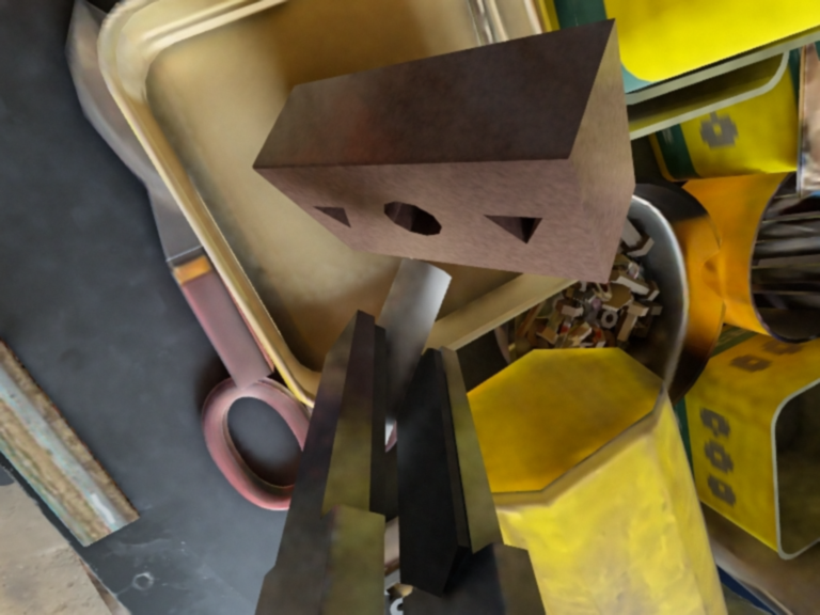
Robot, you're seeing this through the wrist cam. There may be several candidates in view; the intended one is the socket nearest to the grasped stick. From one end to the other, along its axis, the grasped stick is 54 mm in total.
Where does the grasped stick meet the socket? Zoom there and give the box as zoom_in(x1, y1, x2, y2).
zoom_in(280, 200, 520, 440)
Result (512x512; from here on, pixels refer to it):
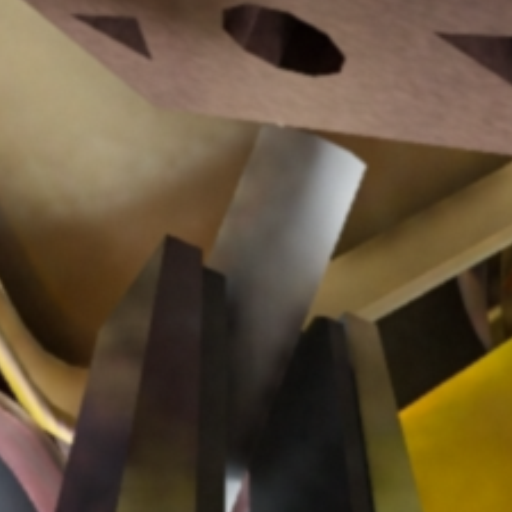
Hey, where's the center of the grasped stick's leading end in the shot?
(313, 149)
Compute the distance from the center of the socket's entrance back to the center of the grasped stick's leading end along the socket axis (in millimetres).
10.6 mm
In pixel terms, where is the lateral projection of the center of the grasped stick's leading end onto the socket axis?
(247, 126)
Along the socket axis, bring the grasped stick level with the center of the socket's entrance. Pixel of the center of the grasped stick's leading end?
(346, 64)
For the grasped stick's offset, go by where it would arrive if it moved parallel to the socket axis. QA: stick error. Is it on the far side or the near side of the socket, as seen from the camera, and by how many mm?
Near side, 1.1 mm
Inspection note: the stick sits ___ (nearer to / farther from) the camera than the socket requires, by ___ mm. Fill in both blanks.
Nearer to, 1.1 mm
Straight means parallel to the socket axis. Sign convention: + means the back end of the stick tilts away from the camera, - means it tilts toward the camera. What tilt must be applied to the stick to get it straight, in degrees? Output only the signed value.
-5
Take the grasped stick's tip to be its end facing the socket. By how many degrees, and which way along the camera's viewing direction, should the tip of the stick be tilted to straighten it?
5° away from the camera
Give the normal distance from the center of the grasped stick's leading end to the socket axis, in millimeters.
7.6 mm
